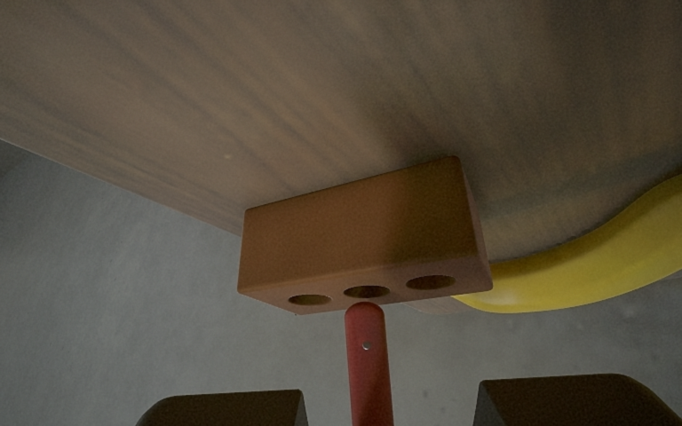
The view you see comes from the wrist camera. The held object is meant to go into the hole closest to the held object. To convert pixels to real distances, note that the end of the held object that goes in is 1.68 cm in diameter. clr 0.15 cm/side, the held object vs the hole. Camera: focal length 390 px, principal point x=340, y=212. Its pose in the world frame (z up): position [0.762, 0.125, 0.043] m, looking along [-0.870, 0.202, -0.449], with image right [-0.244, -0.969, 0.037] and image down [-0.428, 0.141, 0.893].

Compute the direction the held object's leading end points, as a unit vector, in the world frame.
[-0.02, 0.02, -1.00]
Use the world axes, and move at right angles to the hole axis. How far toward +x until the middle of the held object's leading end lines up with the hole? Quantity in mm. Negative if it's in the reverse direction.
-1.9
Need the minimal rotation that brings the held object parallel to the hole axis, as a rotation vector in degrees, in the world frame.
[-1, -1, 0]
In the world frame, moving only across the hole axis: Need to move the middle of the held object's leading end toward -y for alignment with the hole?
Yes
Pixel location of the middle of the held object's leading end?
x=363, y=303
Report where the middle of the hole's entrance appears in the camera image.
x=366, y=291
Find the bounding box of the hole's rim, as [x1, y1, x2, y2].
[343, 285, 389, 297]
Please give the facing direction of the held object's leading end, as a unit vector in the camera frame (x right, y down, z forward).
[-0.05, -0.88, 0.47]
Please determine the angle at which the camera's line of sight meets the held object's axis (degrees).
75 deg
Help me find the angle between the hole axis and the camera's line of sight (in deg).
75 deg
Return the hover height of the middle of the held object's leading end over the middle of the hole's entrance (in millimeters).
5.1 mm
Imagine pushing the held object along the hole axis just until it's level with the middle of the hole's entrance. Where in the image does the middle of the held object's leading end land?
x=362, y=291
